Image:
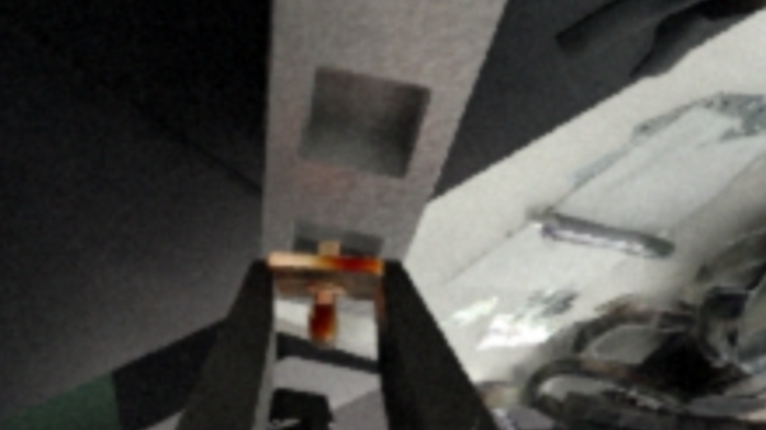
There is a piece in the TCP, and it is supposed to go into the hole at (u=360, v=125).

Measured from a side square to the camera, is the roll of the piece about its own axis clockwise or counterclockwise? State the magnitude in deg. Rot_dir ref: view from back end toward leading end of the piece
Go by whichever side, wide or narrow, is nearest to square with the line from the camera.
Counterclockwise, 3.1 degrees
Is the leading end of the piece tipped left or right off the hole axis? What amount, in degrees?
Left, 7.8 degrees
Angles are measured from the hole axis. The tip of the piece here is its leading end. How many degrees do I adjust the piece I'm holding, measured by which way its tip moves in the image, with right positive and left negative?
7.8°
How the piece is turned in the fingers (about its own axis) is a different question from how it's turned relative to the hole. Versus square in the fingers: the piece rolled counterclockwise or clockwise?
Counterclockwise
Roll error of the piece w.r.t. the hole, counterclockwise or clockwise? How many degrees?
Counterclockwise, 6.1 degrees
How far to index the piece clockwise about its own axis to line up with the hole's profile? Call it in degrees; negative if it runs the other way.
6.1
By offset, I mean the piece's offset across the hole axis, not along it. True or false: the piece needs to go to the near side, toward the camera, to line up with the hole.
True
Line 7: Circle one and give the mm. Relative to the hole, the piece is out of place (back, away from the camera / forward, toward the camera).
Back, away from the camera, 18.0 mm
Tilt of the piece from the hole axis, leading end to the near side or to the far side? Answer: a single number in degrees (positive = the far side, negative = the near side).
-14.8
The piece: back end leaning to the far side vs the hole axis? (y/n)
Yes
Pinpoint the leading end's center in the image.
[329, 243]
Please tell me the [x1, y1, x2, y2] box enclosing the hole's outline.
[298, 62, 434, 179]
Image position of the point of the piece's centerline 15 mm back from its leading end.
[323, 322]
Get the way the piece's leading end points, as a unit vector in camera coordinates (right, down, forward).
[0.08, -0.95, 0.30]
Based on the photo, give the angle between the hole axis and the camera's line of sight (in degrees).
49.8 degrees
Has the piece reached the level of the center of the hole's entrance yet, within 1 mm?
No
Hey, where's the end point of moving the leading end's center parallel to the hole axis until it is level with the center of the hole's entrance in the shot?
[342, 182]
